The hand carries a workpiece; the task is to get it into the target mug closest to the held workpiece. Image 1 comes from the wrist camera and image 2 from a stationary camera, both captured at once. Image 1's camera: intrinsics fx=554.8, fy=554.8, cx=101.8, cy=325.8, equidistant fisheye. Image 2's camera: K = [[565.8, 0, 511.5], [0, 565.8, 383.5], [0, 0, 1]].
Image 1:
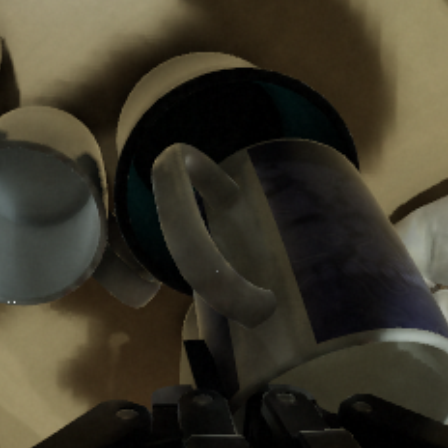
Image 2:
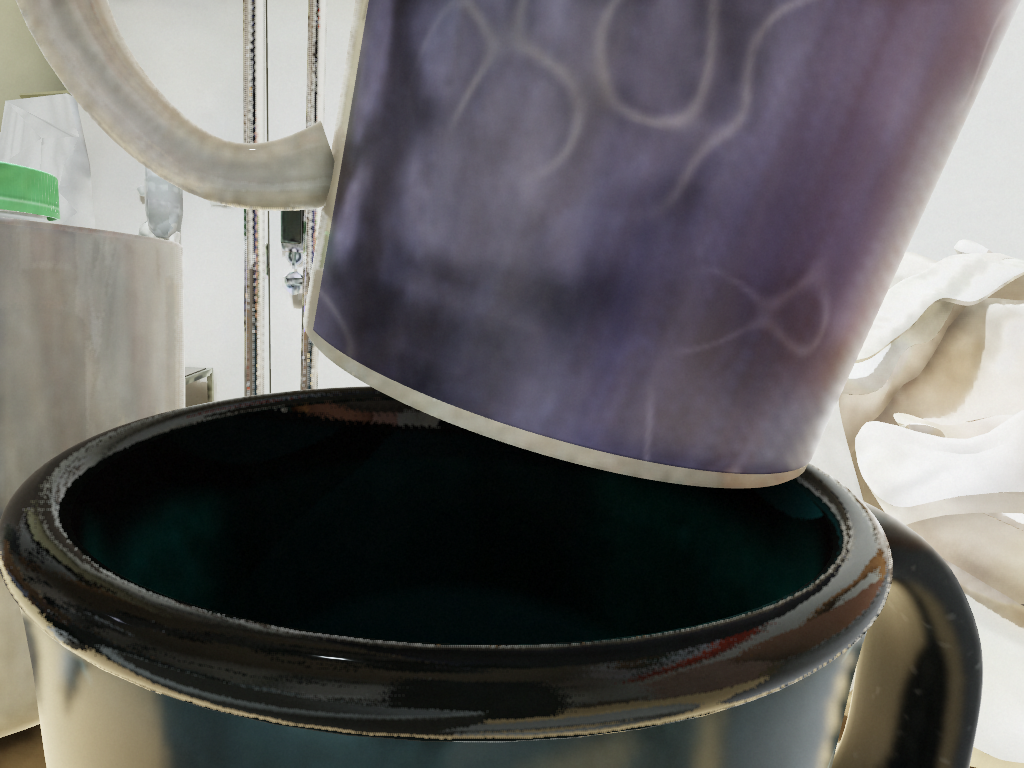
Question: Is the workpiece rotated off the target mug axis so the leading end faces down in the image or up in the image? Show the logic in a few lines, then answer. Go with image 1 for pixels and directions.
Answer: Leading end at x=277, y=221
50 mm back along its center line: x=311, y=313
If it were straight, that would be at x=319, y=285
The difference has a component of 31.2 px down in the image
At about 2.71 px/mm, that's 31.2 / 2.71 = 11.5 mm
Its back end leans asin(11.5 / 50) = 13° that way, so its leading end points up in the image
Answer: Up
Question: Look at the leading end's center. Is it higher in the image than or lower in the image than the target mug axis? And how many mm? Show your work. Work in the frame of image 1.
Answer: Leading end at x=277, y=221, target mug at x=243, y=196
Gap along the axis ≈ 10.6 mm
Pushed straight in, it lands at x=270, y=210
Its miss has a component of 12.9 px down in the image
Scale that way ≈ 2.3 px/mm
Offset = 12.9 / 2.3 = 5.6 mm
Answer: 5.6 mm lower
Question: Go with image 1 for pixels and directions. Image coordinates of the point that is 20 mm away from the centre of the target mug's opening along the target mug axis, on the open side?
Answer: x=255, y=216
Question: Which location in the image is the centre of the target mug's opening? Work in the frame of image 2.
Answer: x=476, y=445
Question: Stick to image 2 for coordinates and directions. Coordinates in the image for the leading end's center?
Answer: x=552, y=370
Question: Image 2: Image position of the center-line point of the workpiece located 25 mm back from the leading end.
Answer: x=599, y=209
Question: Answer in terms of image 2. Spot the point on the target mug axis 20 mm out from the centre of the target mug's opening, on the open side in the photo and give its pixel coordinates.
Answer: x=483, y=307
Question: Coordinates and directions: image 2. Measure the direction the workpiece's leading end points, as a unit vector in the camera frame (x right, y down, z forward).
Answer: [-0.26, 0.93, 0.25]
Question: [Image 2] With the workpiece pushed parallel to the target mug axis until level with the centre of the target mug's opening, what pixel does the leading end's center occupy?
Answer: x=548, y=436
